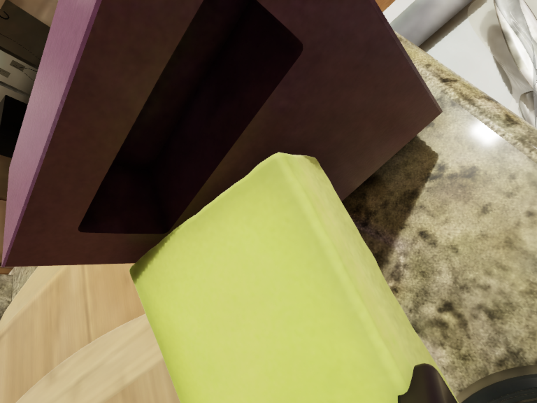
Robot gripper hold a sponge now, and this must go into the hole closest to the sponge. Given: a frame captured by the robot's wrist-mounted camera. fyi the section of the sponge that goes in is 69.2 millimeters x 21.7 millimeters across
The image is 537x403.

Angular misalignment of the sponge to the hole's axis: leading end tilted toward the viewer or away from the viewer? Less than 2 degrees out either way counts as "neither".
toward

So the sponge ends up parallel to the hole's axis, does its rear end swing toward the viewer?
yes

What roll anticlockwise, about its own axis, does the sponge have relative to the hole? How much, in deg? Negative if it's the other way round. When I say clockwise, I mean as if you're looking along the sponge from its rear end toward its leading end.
-0.4

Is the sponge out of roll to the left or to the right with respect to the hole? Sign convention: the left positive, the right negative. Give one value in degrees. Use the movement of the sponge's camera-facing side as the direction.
-0.4

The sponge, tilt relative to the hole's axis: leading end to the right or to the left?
left

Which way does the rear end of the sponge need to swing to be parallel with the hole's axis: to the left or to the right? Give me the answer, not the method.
left

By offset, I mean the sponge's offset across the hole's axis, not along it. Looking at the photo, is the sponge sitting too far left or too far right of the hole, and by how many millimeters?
Too far right, 0.8 mm

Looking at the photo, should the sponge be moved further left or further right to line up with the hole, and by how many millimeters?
Further left, 0.8 mm

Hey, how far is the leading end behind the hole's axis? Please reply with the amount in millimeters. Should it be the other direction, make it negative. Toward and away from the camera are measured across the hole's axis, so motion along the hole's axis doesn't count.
20.5

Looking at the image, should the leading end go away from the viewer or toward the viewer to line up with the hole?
toward

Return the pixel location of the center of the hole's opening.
(180, 148)

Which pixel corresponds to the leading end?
(210, 214)

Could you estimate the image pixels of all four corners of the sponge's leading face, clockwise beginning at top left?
(127, 265), (270, 145), (312, 152), (178, 251)

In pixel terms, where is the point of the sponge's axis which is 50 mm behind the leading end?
(286, 380)

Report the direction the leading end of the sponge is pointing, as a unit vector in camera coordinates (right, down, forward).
[-0.45, -0.87, 0.21]

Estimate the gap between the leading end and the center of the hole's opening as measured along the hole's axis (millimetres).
9.0 mm

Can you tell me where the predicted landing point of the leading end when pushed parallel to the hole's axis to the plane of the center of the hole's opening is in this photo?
(201, 193)
